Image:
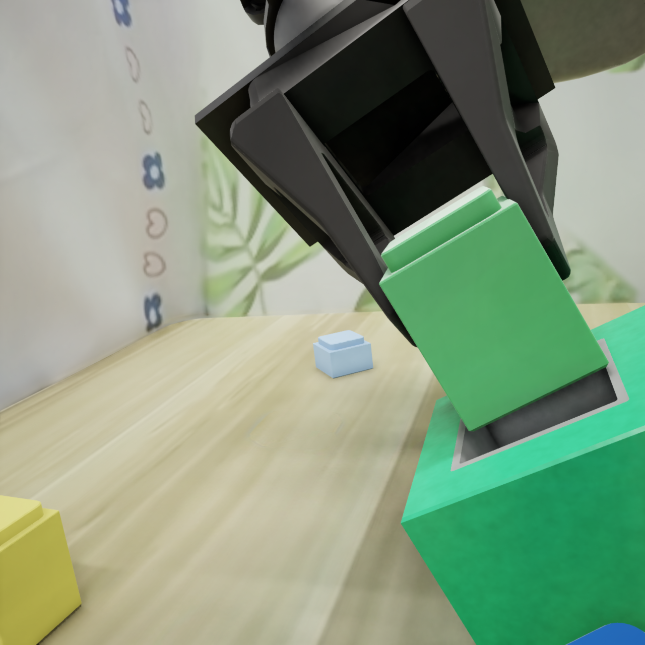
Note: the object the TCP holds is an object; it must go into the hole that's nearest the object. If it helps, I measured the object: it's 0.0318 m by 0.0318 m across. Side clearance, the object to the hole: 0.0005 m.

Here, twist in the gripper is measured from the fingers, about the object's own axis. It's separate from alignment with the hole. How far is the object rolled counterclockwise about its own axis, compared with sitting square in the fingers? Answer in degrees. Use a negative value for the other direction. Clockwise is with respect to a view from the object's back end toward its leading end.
0
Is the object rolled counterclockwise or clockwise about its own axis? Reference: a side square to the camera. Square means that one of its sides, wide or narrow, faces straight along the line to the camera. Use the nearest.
Clockwise
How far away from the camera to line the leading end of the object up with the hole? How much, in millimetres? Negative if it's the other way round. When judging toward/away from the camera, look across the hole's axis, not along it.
-9.8
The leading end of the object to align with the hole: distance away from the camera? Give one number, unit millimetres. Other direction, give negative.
-9.8
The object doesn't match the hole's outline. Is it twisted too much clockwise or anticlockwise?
anticlockwise
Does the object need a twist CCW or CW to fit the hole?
It needs a 7° twist CW.
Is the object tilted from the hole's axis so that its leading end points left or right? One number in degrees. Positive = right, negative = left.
1
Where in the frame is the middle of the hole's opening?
(532, 400)
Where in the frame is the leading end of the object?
(529, 377)
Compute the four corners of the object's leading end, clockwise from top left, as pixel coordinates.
(465, 385), (579, 327), (611, 366), (470, 434)
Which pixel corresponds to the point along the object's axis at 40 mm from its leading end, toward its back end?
(441, 229)
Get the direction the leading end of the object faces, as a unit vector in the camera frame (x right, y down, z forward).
[0.53, 0.84, 0.10]
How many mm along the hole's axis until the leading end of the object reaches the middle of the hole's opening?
1.5 mm
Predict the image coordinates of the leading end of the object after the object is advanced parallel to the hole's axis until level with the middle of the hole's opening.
(532, 382)
